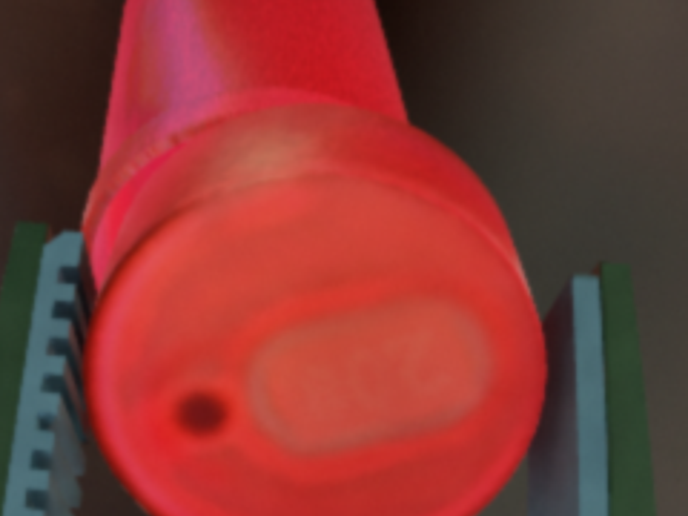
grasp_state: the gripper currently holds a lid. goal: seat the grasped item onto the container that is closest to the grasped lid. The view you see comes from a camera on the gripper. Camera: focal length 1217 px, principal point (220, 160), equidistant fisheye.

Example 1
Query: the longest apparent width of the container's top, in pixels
372

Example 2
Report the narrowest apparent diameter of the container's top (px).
301

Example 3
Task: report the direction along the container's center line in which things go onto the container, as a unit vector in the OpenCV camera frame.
[0.00, -0.51, 0.86]

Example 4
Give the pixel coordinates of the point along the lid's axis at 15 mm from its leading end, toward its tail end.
(314, 360)

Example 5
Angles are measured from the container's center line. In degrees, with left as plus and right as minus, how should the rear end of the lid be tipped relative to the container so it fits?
-3°

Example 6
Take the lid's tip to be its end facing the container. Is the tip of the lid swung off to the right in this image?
Yes.

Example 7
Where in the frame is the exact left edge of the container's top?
(77, 293)

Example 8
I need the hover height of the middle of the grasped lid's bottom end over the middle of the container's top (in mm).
5.4

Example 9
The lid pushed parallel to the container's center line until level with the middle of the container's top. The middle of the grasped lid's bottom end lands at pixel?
(310, 276)

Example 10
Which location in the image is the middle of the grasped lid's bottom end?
(313, 302)

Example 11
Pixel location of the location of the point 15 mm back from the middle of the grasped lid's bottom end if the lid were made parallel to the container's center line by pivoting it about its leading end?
(321, 381)

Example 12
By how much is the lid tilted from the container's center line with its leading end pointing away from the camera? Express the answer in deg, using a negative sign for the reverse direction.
12

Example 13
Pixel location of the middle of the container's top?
(264, 279)
